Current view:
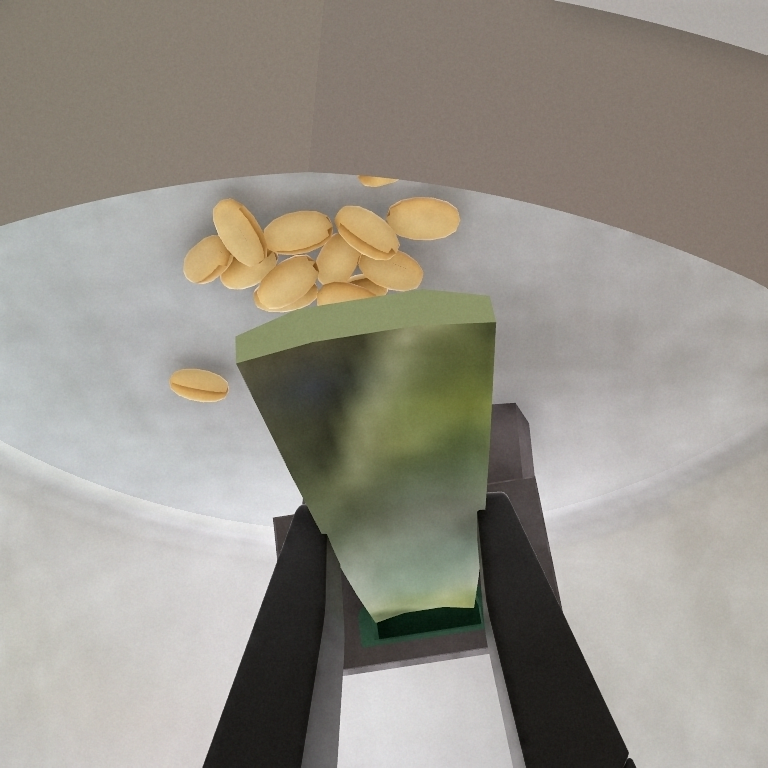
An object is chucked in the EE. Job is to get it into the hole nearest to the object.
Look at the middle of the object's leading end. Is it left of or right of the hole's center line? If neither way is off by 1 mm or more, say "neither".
neither
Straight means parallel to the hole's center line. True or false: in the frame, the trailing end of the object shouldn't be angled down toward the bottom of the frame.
False
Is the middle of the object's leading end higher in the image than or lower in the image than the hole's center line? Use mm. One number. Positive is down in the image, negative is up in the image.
0.0
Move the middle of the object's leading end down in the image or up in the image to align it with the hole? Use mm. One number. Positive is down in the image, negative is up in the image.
0.0
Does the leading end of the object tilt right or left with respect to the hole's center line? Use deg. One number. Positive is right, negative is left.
1
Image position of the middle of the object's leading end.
x=422, y=602
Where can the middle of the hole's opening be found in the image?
x=425, y=608
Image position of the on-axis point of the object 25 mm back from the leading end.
x=413, y=555
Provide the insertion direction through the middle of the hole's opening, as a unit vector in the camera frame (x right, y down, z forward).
[0.09, 0.32, 0.94]
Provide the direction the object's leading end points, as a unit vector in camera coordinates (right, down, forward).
[0.10, 0.50, 0.86]
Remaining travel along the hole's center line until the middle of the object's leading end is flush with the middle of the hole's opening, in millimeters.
Hard to tell from nearly end-on: about 0 to 16 mm. A look from the side would help.
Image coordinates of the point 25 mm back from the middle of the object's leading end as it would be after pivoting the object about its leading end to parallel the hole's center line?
x=415, y=586
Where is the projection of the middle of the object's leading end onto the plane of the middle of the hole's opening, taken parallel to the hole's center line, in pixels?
x=425, y=608
